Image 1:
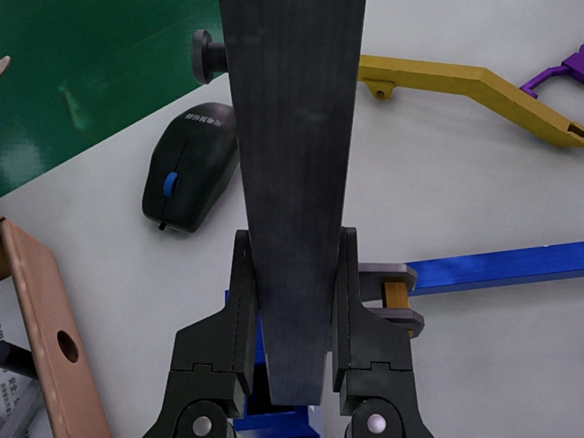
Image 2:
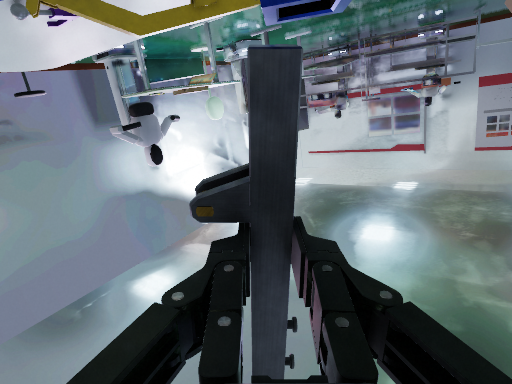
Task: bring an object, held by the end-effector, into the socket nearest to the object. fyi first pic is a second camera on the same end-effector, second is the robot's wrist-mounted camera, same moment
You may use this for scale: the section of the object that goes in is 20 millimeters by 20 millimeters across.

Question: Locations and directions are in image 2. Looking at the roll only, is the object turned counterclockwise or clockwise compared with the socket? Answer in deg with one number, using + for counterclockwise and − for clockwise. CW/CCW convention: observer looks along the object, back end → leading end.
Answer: -4

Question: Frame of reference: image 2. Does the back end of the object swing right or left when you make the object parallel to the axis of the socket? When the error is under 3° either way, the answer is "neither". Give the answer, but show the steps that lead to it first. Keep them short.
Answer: Leading end at [273, 45]
50 mm back along its center line: [271, 167]
If it were straight, that would be at [289, 171]
The difference has a component of 18.1 px left
At about 2.27 px/mm, that's 18.1 / 2.27 = 8.0 mm
Its back end leans asin(8.0 / 50) = 9° that way, so its leading end points right
So: right

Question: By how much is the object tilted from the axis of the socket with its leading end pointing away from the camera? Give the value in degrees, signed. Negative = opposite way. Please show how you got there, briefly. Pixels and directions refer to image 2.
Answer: If it were straight, the object would be seen about 83° from end-on
It's seen about 92° from end-on
Its back end leans 92 - 83 = 9° away from the camera, so its leading end points towards the camera
So: -9
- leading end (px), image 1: [296, 381]
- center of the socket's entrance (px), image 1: [269, 387]
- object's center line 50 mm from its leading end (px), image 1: [296, 325]
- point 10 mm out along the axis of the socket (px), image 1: [264, 383]
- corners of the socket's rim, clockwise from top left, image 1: [244, 365], [292, 360], [295, 412], [245, 416]
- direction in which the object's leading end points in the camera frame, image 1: [0.01, 0.62, 0.79]
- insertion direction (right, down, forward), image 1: [0.16, 0.47, 0.87]
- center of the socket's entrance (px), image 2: [306, 10]
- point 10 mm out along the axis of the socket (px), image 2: [309, 39]
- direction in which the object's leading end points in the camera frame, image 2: [0.00, -0.89, -0.46]
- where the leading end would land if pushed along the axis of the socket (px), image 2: [270, 16]
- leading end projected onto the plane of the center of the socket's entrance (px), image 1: [300, 385]

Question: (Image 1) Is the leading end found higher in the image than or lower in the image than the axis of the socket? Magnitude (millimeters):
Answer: higher, 0.5 mm
